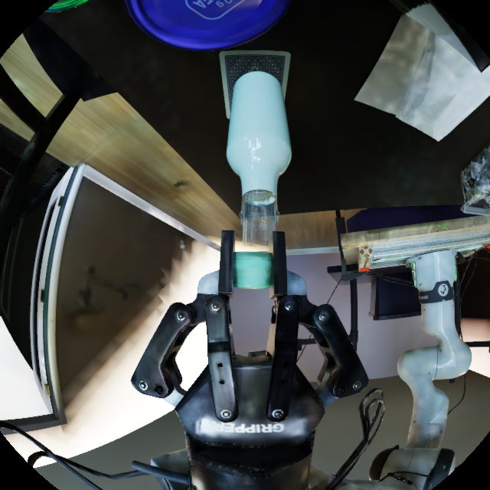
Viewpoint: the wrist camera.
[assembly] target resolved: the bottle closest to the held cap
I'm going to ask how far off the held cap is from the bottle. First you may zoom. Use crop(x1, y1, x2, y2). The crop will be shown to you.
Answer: crop(200, 230, 300, 330)
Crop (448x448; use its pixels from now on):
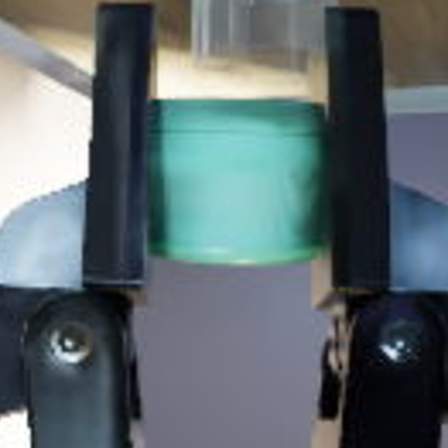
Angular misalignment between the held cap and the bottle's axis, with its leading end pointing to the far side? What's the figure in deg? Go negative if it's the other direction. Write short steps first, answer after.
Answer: If it were straight, the held cap would be seen about 76° from end-on
It's seen about 86° from end-on
Its rear end leans 86 - 76 = 10° to the far side, so its leading end points to the near side
Answer: -10
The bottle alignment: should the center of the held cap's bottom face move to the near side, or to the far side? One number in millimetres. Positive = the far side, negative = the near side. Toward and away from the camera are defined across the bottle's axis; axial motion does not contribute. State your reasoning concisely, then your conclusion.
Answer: Leading end at (236, 103), bottle at (266, 66)
Gap along the axis ≈ 4.7 mm
Pushed straight on, it lands at (237, 70)
Its miss has a component of 3.8 px to the far side
Scale that way ≈ 2.02 px/mm
Offset = 3.8 / 2.02 = 1.9 mm
Answer: -1.9
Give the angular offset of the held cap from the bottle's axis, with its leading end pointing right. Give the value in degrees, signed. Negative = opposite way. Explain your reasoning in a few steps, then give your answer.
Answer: Leading end at (236, 103)
20 mm back along its center line: (231, 251)
If it were straight, that would be at (234, 251)
The difference has a component of 2.8 px left
At about 7.54 px/mm, that's 2.8 / 7.54 = 0.4 mm
Its rear end leans asin(0.4 / 20) = 1° that way, so its leading end points right
Answer: 1
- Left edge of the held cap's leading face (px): (142, 100)
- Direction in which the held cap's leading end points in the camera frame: [0.03, -0.99, 0.10]
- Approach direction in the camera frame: [0.02, -0.96, 0.27]
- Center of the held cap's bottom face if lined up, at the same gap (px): (265, 100)
